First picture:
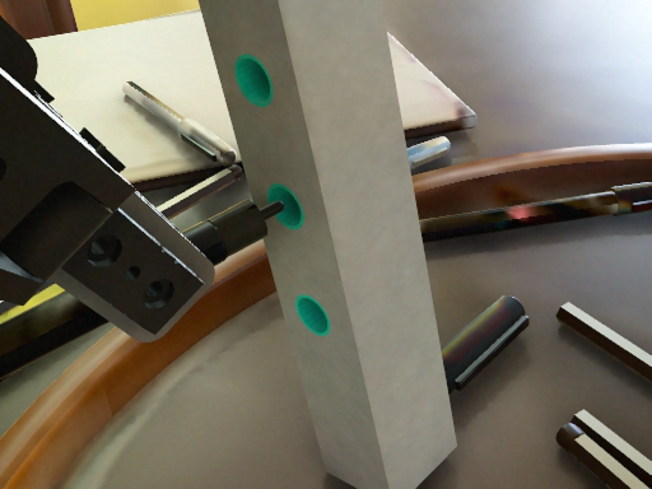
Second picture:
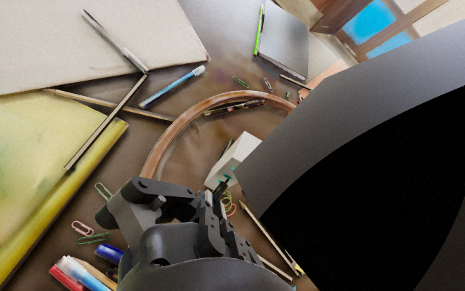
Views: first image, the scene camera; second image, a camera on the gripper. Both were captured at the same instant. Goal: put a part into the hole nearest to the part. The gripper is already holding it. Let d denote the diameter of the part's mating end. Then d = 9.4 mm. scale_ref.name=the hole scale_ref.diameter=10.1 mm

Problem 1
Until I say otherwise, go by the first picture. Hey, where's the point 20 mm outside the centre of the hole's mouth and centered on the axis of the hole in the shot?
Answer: [220, 247]
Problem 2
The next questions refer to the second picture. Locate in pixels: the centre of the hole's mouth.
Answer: [227, 176]
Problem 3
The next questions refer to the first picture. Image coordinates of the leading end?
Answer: [283, 204]
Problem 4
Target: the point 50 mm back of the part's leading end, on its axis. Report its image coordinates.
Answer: [82, 308]
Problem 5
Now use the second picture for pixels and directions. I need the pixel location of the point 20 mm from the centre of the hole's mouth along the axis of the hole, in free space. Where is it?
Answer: [219, 193]
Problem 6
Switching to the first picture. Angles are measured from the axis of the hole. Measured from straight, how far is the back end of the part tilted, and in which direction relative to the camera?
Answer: 12.7°, away from the camera
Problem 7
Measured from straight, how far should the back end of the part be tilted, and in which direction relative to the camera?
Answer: 12.7°, toward the camera
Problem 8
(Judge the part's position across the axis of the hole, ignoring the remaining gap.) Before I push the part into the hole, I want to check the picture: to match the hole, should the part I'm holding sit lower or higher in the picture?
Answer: lower
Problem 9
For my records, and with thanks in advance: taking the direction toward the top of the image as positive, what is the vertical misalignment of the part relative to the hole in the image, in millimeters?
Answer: +0.8 mm
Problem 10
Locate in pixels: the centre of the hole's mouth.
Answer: [285, 206]
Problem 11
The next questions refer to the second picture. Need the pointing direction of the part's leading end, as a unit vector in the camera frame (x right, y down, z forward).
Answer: [0.59, -0.69, 0.42]
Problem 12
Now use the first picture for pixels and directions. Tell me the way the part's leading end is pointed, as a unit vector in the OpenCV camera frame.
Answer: [0.81, -0.45, 0.37]
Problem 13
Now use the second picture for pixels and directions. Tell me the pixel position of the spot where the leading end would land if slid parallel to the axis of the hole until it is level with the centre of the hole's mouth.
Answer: [229, 177]
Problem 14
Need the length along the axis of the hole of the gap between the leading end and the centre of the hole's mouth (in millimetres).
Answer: 1.9 mm
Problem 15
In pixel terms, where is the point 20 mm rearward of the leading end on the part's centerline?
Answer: [217, 193]
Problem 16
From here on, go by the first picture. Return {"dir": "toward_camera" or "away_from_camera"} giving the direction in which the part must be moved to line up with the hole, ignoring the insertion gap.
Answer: {"dir": "away_from_camera"}
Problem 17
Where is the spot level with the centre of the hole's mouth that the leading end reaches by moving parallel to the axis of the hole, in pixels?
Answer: [289, 200]
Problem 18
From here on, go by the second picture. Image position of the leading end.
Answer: [228, 178]
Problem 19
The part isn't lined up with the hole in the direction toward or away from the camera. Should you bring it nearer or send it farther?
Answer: Farther
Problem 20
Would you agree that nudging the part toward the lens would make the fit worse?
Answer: Yes
